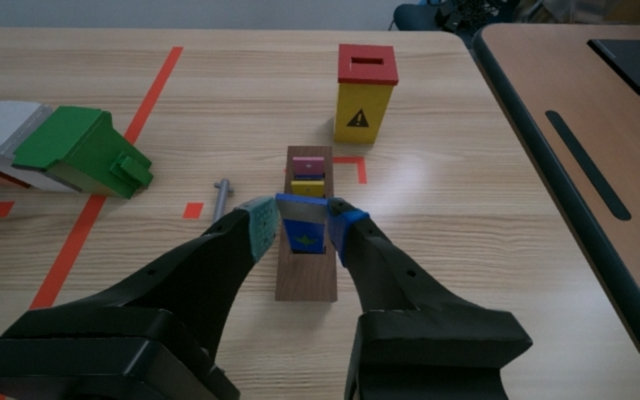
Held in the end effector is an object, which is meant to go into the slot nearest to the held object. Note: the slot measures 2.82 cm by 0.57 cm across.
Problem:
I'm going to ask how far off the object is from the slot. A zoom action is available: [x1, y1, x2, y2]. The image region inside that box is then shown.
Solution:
[280, 180, 380, 280]
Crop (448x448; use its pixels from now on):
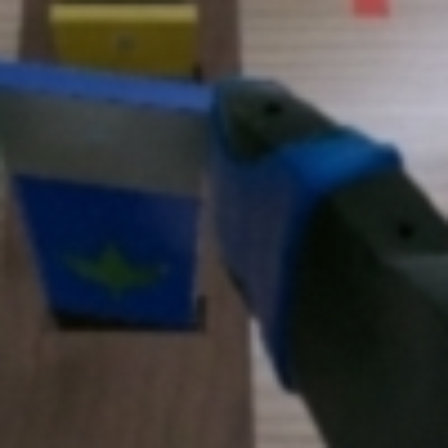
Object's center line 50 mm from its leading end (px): (107, 186)
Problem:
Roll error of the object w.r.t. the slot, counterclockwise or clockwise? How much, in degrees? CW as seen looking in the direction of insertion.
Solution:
Clockwise, 8°
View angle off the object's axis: 19°
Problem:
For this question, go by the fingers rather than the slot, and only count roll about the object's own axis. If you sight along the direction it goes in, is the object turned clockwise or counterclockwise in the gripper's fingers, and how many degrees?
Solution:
Clockwise, 8 degrees
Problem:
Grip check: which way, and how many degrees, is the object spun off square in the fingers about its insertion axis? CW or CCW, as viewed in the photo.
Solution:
CW 8°
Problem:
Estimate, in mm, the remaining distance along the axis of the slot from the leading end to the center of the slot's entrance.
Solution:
Can't tell exactly when looking along the axis: roughly 0 to 12 mm. A look from the side would help.
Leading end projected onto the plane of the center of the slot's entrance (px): (122, 314)
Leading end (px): (121, 310)
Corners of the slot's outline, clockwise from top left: (43, 297), (203, 297), (203, 333), (41, 333)
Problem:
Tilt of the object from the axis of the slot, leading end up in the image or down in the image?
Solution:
Down
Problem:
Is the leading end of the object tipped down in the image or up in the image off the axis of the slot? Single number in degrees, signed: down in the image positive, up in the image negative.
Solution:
5
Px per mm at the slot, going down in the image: 5.5
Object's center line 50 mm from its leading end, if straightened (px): (105, 215)
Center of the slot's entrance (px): (123, 315)
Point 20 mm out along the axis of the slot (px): (118, 285)
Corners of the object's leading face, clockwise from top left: (51, 291), (194, 311), (192, 329), (48, 308)
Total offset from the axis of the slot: 0.3 mm
